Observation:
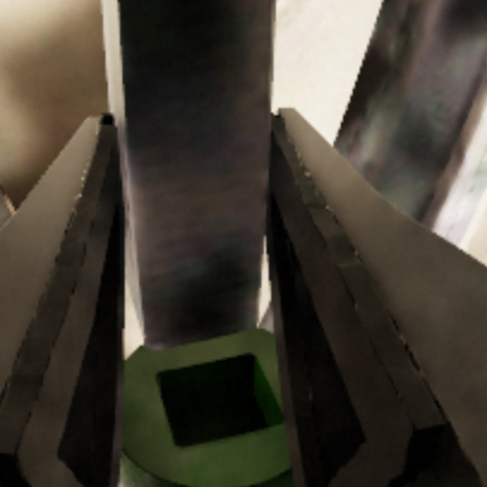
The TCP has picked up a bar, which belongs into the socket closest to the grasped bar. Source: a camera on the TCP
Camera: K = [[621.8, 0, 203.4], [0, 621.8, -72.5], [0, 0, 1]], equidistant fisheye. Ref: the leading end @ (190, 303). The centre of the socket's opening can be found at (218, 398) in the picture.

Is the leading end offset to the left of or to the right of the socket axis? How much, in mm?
5.0 mm left

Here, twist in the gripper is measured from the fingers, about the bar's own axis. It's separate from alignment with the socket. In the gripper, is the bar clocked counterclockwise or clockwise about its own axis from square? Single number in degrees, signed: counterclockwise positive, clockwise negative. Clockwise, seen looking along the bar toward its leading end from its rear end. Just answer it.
14

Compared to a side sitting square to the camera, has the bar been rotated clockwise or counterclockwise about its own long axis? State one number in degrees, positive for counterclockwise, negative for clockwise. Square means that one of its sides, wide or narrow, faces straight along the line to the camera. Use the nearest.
14

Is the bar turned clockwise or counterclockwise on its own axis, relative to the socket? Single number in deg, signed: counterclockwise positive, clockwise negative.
1

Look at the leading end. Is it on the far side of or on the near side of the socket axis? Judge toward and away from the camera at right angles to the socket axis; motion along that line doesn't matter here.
Far side

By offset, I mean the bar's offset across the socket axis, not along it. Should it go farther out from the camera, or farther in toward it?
Farther in toward the camera, 9.1 mm.
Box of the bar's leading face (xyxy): [125, 260, 260, 352]
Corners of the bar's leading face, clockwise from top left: (125, 279), (227, 260), (260, 327), (147, 352)
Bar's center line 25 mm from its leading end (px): (187, 208)
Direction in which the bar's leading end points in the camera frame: [0.01, 0.97, 0.24]
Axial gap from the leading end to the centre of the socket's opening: 20.9 mm
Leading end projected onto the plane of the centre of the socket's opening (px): (192, 365)
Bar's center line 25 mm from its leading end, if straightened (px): (186, 207)
